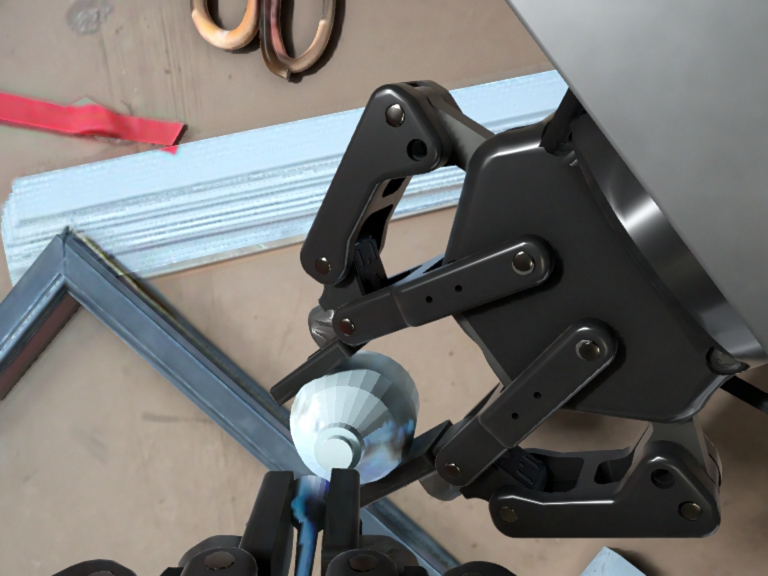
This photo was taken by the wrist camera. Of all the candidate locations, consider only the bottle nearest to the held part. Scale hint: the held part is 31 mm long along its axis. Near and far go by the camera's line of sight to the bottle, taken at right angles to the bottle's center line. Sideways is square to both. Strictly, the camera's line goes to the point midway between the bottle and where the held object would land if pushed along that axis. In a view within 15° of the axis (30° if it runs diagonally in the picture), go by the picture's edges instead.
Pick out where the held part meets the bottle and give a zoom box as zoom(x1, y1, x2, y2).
zoom(210, 356, 430, 576)
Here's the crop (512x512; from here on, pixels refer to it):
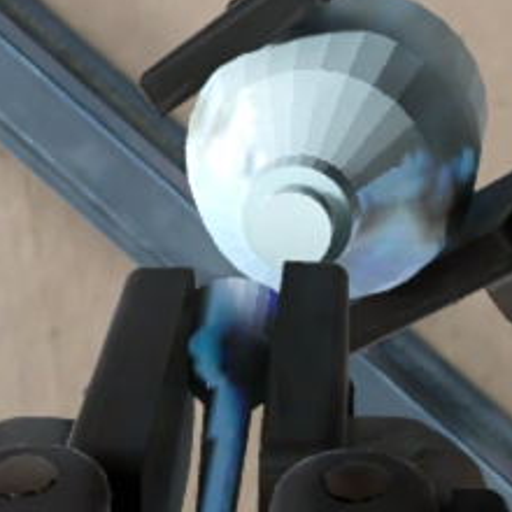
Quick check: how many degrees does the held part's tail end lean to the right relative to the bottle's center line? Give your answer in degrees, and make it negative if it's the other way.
13
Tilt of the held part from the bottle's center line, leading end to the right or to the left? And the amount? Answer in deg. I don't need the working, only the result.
left, 13 degrees
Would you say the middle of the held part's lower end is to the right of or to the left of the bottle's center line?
left
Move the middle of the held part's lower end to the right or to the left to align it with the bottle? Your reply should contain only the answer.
right
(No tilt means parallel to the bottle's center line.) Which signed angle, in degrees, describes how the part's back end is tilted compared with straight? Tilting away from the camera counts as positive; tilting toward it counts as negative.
+21°
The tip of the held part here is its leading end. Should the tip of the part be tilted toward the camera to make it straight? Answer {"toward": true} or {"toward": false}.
{"toward": false}
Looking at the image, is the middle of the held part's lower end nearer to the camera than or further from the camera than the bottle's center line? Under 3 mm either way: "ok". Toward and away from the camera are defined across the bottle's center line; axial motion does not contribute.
further
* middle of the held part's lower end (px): (237, 326)
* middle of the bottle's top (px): (291, 231)
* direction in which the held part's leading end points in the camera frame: [0.00, -0.44, 0.90]
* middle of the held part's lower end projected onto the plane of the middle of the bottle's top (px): (259, 281)
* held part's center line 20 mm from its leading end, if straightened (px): (201, 402)
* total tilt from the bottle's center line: 25 degrees
